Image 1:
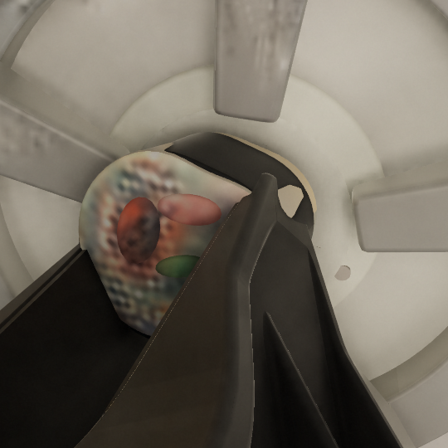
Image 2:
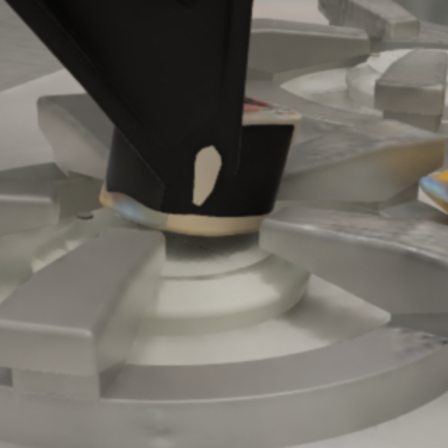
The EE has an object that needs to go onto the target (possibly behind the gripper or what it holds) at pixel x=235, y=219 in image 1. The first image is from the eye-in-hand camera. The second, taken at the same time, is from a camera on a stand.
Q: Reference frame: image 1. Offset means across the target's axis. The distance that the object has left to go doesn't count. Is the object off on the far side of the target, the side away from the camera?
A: No
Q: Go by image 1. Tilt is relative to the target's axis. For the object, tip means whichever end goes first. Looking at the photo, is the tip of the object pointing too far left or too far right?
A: It's pointing too far right.
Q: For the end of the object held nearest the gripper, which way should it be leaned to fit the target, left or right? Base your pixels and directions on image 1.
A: right
